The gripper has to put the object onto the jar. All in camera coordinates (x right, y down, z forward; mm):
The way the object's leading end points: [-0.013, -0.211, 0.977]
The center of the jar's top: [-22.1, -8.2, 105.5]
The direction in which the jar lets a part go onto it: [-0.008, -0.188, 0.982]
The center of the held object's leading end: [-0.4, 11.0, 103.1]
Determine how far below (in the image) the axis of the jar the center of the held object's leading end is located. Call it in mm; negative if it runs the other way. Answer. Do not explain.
18.5
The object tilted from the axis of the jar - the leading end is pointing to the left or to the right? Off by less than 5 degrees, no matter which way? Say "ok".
ok
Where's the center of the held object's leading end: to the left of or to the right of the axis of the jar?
right
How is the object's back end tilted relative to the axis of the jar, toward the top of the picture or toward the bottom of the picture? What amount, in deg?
1 degree down
